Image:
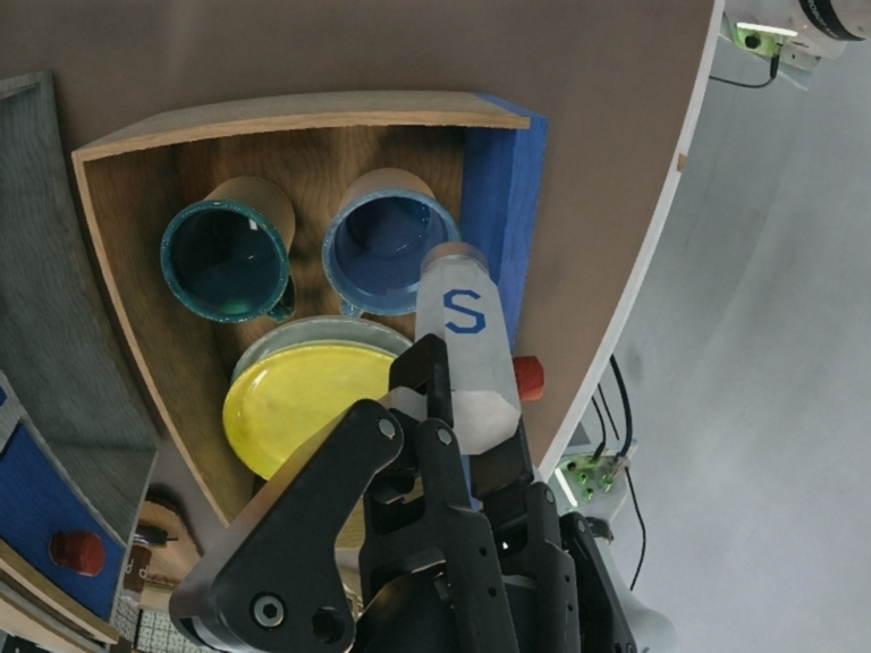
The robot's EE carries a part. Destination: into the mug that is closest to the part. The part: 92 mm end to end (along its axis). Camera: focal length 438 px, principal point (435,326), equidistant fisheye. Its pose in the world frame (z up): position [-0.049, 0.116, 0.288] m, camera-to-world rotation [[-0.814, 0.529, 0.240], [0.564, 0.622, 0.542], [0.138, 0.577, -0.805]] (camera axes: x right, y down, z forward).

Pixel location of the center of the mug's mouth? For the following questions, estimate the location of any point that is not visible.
(392,257)

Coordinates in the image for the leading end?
(454,268)

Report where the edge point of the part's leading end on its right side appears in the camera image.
(486,263)

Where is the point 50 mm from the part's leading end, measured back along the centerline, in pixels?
(459,338)

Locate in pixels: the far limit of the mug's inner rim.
(407,309)

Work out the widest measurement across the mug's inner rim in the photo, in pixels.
128 px

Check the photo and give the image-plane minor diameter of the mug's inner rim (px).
114 px

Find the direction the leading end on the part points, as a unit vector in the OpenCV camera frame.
[-0.01, -0.64, 0.76]

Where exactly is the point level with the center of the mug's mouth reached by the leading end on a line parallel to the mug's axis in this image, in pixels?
(443,241)

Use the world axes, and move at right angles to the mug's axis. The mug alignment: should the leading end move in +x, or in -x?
+x

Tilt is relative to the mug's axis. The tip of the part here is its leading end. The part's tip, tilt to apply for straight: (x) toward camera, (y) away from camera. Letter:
y

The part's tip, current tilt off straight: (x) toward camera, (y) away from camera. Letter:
x

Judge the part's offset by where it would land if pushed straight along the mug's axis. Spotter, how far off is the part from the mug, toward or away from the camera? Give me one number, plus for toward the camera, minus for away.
+2 mm

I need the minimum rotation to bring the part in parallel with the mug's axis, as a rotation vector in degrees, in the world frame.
[-1, -9, 0]

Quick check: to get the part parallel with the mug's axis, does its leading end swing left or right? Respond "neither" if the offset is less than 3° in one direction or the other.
Left

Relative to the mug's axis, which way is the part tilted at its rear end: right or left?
Left

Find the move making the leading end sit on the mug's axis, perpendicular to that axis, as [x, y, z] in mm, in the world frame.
[27.1, -9.6, 0.0]

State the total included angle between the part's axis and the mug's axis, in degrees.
8.7°
